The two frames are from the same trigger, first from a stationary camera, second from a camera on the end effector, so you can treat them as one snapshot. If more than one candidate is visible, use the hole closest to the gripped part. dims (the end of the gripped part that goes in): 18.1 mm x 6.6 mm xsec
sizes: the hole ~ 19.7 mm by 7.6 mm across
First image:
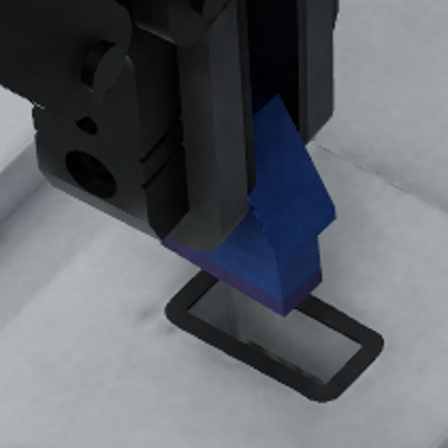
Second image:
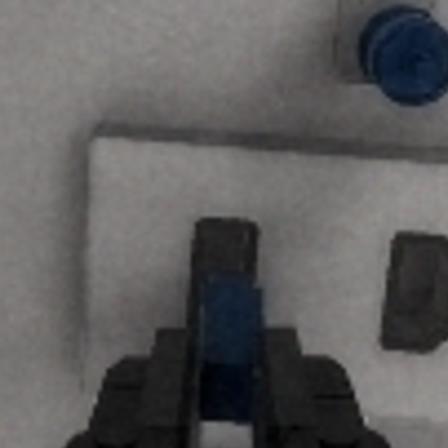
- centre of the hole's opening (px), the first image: [274, 327]
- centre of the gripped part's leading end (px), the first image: [241, 263]
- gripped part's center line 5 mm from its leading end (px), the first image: [237, 233]
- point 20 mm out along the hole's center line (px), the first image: [259, 206]
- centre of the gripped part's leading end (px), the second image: [224, 318]
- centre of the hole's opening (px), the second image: [222, 281]
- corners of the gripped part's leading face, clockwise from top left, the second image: [211, 268], [249, 272], [237, 366], [200, 363]
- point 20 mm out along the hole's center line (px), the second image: [222, 327]
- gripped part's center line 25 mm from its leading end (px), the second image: [228, 386]
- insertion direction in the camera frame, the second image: [-0.03, -0.30, 0.95]
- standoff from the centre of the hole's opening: 0.0092 m
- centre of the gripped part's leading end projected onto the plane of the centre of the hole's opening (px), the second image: [224, 297]
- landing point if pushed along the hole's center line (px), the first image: [248, 318]

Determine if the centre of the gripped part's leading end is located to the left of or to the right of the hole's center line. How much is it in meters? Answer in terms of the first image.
left, 0.0027 m

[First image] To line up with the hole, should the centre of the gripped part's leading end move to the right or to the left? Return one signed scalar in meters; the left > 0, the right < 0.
-0.0027

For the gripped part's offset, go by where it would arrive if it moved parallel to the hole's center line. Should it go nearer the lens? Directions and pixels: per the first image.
Yes

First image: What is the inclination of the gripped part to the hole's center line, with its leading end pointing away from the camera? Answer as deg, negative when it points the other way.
+1

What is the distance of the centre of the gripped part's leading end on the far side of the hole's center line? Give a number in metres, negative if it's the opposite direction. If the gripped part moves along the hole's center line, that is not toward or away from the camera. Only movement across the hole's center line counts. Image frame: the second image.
+0.0032

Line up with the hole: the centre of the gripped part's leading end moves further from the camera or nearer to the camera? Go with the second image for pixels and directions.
nearer
